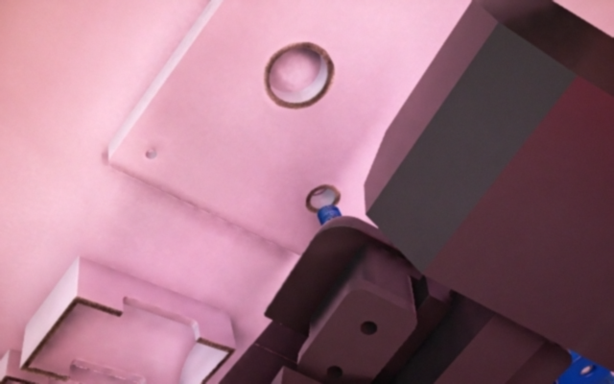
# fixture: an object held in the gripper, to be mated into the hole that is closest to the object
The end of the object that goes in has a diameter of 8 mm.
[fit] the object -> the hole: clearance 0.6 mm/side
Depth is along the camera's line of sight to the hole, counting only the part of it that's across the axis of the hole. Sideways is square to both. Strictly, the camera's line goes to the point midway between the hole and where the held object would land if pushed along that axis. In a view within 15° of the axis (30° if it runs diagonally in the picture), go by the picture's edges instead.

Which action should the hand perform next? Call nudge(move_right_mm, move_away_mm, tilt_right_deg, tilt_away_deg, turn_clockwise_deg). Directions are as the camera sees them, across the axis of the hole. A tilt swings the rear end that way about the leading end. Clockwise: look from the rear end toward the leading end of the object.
nudge(0.4, -3.7, 1, 0, 0)

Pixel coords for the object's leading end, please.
x=328, y=213

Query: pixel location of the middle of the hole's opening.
x=323, y=199

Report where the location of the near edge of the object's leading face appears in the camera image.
x=324, y=205

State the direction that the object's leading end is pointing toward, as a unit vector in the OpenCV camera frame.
[-0.24, -0.57, 0.78]

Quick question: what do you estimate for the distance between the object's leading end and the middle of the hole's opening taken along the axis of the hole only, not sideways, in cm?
0.38 cm

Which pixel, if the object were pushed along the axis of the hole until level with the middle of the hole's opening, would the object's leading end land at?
x=325, y=206

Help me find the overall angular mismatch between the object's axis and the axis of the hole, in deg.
1°
